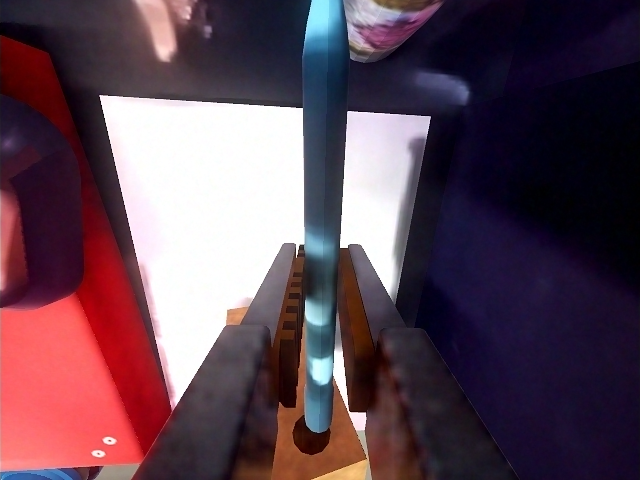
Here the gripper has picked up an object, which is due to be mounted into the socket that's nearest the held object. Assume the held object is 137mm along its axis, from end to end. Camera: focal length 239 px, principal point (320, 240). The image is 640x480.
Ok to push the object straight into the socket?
No. Swing the object's rear end 3° to the far side, pivoting on its leading end. Move the object 3 mm left and 2 mm to the far side. Then slide it straight in.

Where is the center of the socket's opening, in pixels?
(311, 432)

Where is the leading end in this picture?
(318, 419)

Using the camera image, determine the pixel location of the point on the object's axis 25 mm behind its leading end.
(319, 376)

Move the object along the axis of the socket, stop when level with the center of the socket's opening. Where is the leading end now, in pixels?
(317, 438)
